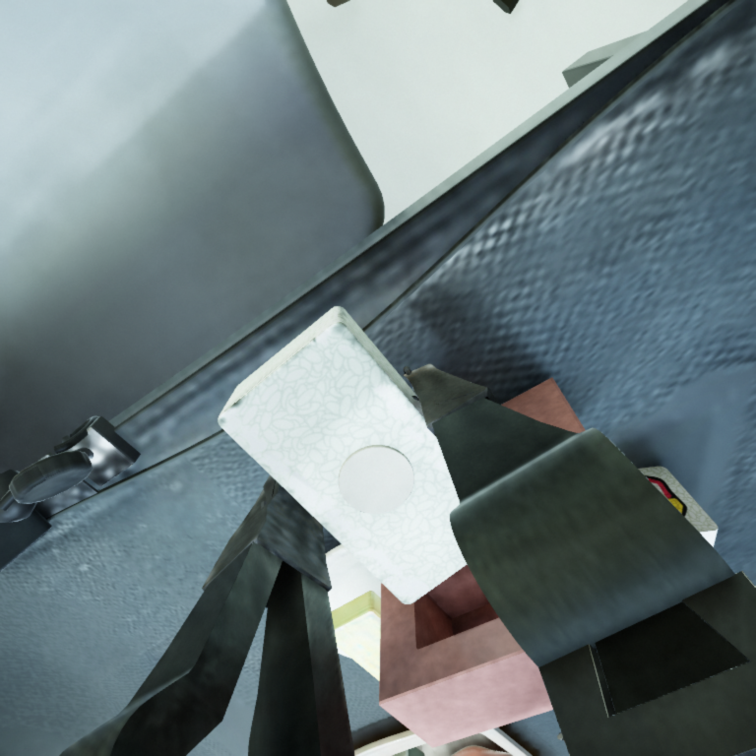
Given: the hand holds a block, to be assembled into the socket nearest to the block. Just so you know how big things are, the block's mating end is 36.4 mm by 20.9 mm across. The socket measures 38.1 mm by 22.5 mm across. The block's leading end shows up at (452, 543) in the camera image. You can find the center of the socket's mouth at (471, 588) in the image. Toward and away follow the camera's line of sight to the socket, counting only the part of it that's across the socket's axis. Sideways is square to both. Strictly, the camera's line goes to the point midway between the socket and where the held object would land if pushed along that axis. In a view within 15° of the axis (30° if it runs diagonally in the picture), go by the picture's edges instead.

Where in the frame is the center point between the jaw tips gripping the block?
(358, 432)
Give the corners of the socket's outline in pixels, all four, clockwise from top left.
(412, 579), (522, 531), (544, 599), (416, 650)
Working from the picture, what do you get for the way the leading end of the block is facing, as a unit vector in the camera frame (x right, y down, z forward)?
[0.63, 0.72, 0.29]
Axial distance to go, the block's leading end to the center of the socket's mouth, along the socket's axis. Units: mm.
13.4 mm
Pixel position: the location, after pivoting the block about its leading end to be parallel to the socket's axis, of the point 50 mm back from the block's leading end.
(344, 420)
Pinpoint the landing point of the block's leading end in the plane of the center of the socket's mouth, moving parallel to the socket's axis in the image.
(476, 571)
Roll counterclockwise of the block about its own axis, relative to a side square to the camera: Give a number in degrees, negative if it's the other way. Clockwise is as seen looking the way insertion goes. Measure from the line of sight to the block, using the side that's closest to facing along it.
-16
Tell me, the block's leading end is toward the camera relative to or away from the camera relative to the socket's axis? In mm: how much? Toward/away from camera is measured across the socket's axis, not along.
Away, 3.2 mm
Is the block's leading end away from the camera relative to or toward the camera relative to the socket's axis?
Away
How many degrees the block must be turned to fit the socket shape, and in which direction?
11° clockwise
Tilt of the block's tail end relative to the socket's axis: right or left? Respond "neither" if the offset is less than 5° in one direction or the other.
neither
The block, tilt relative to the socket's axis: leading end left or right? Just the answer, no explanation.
Right
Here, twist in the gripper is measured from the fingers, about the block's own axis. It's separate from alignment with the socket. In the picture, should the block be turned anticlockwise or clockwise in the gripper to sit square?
clockwise
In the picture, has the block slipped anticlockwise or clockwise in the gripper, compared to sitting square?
anticlockwise
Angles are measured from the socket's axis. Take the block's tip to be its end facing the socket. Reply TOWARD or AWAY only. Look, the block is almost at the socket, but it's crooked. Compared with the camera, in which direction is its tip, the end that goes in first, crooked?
TOWARD
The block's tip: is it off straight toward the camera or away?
Toward, by 6°.
